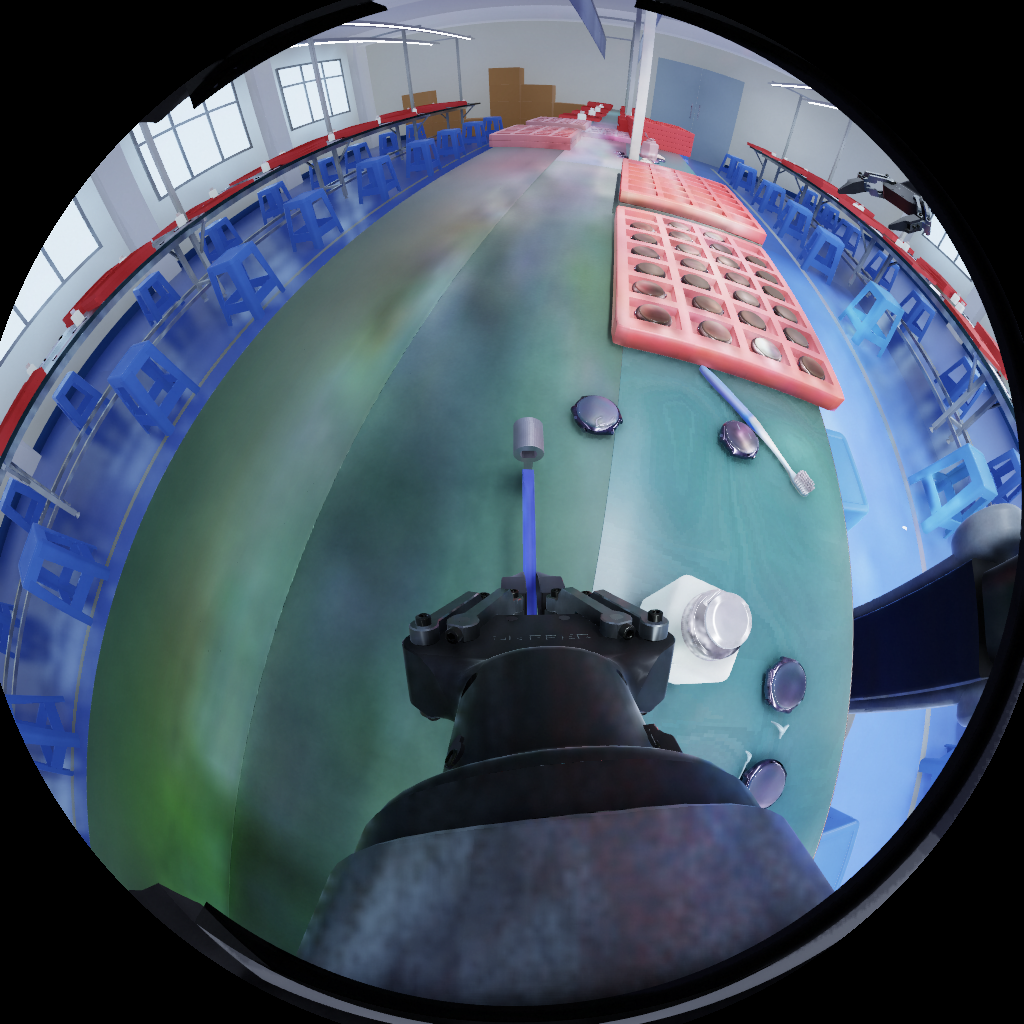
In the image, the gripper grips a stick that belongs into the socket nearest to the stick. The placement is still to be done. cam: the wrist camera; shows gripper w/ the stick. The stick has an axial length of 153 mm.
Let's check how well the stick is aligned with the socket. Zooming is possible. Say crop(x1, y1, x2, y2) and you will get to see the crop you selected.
crop(470, 420, 570, 520)
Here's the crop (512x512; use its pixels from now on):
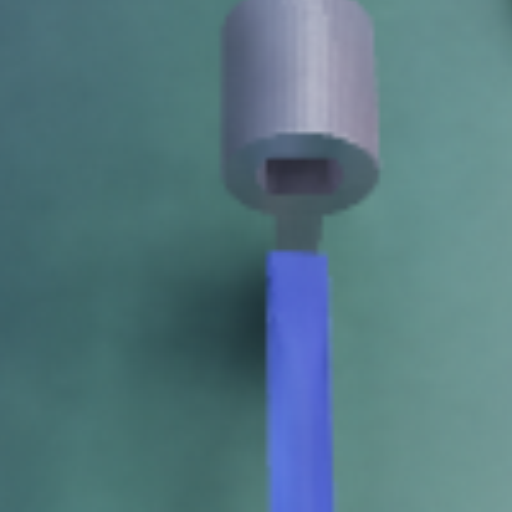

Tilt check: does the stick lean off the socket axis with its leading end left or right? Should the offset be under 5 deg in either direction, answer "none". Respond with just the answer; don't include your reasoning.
none

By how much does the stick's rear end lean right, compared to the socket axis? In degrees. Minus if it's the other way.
0.1

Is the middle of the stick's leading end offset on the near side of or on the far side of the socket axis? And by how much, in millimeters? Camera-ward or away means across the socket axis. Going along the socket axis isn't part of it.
near side, 0.4 mm

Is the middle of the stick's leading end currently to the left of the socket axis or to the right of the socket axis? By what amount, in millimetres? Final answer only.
left, 0.6 mm

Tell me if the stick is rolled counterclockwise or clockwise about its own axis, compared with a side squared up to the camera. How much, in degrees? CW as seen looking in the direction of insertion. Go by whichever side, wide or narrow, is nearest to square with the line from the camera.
Can't tell exactly from this view: somewhere between 14.0 deg clockwise and 23.0 deg counterclockwise. A closer look or another angle would help.

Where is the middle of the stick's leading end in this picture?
(297, 254)

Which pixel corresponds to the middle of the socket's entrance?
(300, 176)

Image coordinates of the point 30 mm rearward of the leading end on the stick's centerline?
(301, 451)

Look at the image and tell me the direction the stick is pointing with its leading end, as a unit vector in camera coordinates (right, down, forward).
[0.00, -0.91, 0.42]

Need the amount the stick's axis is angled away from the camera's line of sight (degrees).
58.5 deg

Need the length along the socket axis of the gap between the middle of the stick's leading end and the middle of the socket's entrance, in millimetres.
13.1 mm

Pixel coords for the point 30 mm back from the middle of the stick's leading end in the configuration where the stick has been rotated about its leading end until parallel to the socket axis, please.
(300, 451)
